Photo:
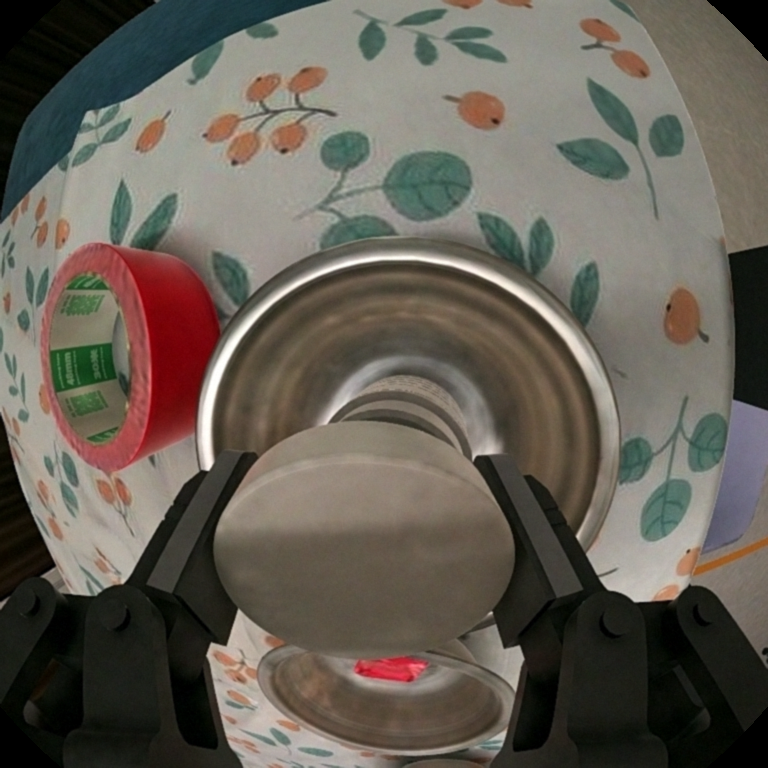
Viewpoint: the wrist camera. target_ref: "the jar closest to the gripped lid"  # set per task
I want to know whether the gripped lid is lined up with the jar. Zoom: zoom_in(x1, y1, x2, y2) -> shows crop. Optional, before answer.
zoom_in(160, 240, 580, 660)
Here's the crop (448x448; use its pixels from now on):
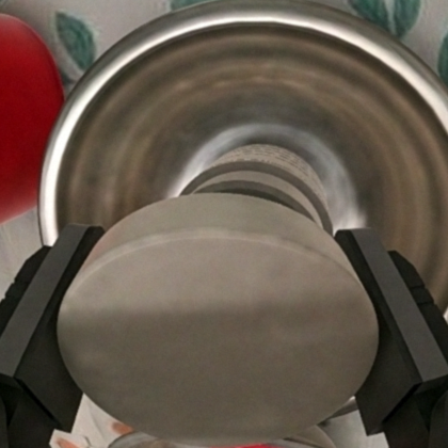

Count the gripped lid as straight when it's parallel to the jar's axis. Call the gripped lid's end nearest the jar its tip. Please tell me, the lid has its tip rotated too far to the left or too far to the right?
Too far to the left.

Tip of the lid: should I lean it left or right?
Right.

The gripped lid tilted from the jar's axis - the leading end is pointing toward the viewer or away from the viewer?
toward

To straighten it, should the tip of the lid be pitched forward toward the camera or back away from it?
The tip should be pitched back away from the camera.

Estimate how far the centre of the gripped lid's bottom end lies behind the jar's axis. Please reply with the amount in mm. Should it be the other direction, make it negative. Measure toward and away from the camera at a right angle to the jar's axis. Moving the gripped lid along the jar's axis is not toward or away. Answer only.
-1.9
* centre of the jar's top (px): (241, 262)
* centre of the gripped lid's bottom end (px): (218, 323)
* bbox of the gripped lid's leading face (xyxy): [79, 191, 357, 404]
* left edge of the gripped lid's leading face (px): (80, 285)
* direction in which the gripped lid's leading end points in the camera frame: [-0.03, -0.27, 0.96]
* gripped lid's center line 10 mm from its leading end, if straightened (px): (204, 357)
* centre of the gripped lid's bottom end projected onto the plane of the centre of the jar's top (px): (243, 256)
